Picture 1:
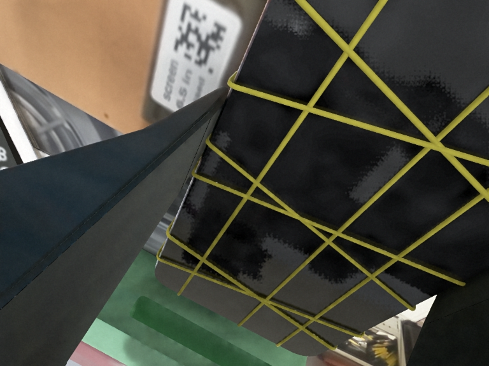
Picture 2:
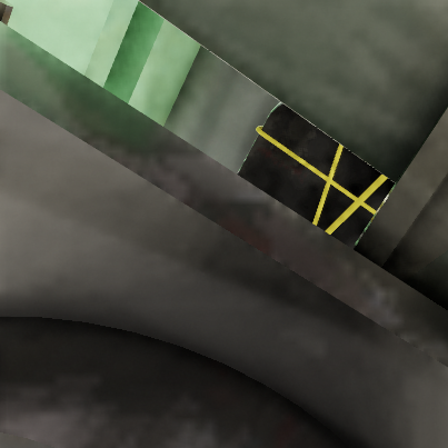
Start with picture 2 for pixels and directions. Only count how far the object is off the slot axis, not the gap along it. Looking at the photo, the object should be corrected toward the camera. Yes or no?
Yes
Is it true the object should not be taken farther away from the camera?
Yes
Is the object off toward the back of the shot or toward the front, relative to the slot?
Toward the back
